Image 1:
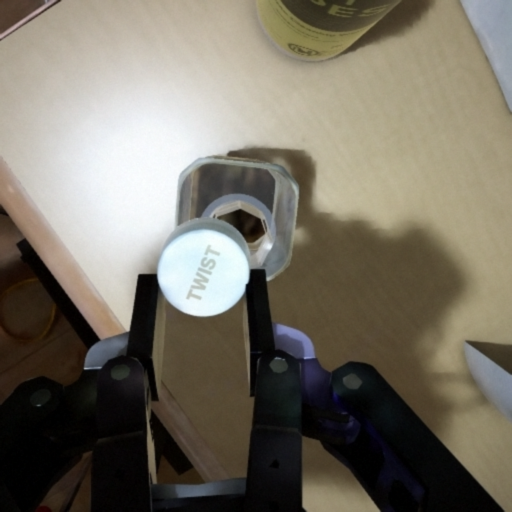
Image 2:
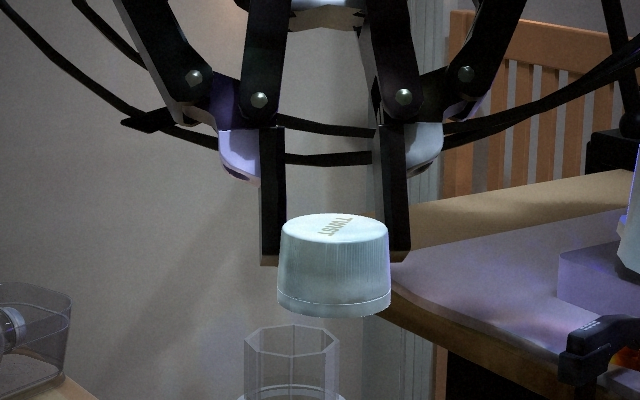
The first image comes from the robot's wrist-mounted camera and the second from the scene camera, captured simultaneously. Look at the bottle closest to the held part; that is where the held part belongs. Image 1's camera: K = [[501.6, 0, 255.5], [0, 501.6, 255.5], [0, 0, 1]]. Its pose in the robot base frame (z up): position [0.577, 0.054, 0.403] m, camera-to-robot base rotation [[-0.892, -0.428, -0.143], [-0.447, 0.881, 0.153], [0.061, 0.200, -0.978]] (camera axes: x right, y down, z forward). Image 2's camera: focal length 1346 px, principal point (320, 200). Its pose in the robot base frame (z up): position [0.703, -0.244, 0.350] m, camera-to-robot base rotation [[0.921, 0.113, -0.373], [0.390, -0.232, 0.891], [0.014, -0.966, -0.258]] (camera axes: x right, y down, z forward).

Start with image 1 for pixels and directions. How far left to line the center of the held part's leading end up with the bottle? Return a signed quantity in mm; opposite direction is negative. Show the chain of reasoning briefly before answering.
Leading end at (205, 260), bottle at (238, 240)
Gap along the axis ≈ 9.9 mm
Pushed straight on, it lands at (206, 255)
Its miss has a component of 31.4 px left
Scale that way ≈ 2.63 px/mm
Offset = 31.4 / 2.63 = 11.9 mm
Answer: -11.9
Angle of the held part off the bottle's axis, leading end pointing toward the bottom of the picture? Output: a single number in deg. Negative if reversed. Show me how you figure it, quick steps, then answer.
Leading end at (205, 260)
20 mm back along its center line: (203, 273)
If it were straight, that would be at (203, 273)
The difference has a component of 0.0 px toward the bottom of the picture
At about 3.01 px/mm, that's 0.0 / 3.01 = 0.0 mm
Its back end leans asin(0.0 / 20) = 0° that way
Answer: 0
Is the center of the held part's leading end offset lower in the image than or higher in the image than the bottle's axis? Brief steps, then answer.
Leading end at (205, 260), bottle at (238, 240)
Gap along the axis ≈ 9.9 mm
Pushed straight on, it lands at (206, 255)
Its miss has a component of 14.8 px toward the bottom of the picture
Scale that way ≈ 2.58 px/mm
Offset = 14.8 / 2.58 = 5.7 mm
Answer: lower
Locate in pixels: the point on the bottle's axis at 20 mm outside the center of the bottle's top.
(239, 249)
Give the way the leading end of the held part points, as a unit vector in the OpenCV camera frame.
[-0.05, -0.20, 0.98]
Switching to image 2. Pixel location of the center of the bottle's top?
(292, 339)
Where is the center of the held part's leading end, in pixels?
(333, 299)
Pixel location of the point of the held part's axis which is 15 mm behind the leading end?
(335, 248)
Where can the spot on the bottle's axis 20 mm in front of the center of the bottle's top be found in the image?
(292, 272)
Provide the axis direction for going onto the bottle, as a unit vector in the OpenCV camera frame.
[-0.01, 0.97, 0.26]
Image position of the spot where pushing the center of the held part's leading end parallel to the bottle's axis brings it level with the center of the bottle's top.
(333, 332)
